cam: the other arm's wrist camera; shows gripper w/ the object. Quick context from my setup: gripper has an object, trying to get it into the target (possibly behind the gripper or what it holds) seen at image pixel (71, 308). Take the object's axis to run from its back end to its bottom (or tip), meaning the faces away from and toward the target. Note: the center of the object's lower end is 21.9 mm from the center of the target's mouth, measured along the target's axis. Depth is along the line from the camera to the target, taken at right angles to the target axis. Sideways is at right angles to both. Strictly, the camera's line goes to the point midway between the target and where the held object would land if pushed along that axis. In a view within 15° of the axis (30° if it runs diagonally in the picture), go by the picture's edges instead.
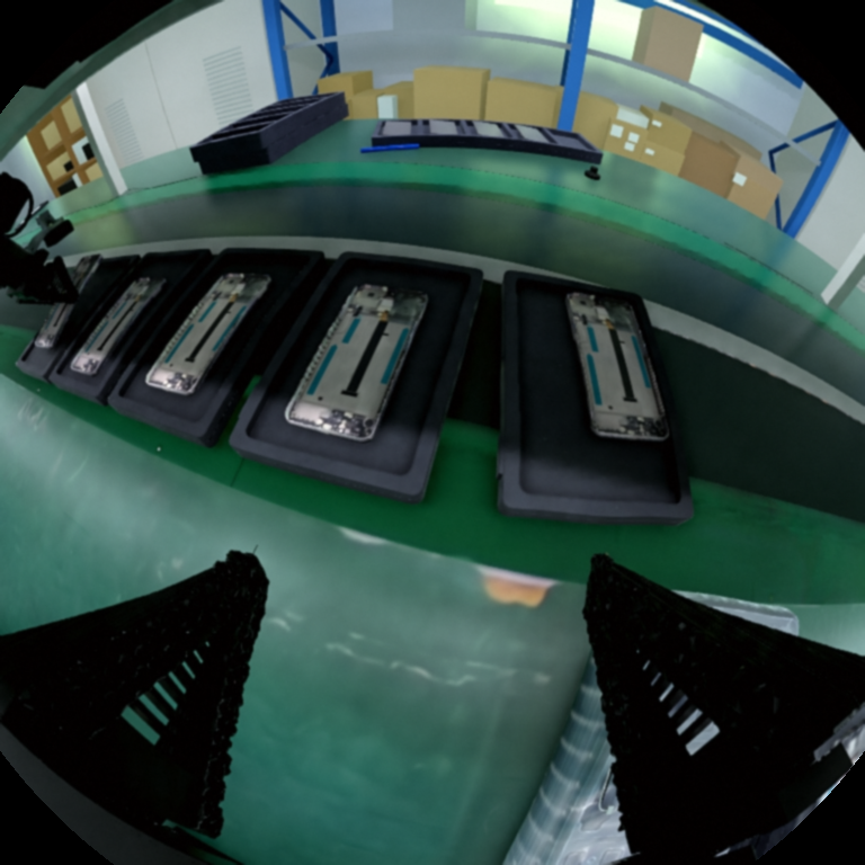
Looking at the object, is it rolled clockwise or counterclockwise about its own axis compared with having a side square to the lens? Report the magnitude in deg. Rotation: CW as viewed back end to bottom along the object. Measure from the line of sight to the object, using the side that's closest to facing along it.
Counterclockwise, 14°
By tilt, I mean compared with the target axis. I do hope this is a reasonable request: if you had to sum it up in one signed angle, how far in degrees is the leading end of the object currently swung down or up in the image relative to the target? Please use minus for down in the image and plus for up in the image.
+11°
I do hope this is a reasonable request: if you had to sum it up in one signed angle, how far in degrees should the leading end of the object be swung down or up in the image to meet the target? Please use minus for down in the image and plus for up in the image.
-11°
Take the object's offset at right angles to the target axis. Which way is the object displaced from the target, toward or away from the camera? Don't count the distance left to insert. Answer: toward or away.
toward
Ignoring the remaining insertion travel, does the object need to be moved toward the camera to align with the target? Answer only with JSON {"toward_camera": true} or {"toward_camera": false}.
{"toward_camera": false}
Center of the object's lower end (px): [68, 300]
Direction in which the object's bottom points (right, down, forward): [0.03, 0.29, 0.96]
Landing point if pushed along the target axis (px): [75, 310]
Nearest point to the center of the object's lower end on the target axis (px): [65, 299]
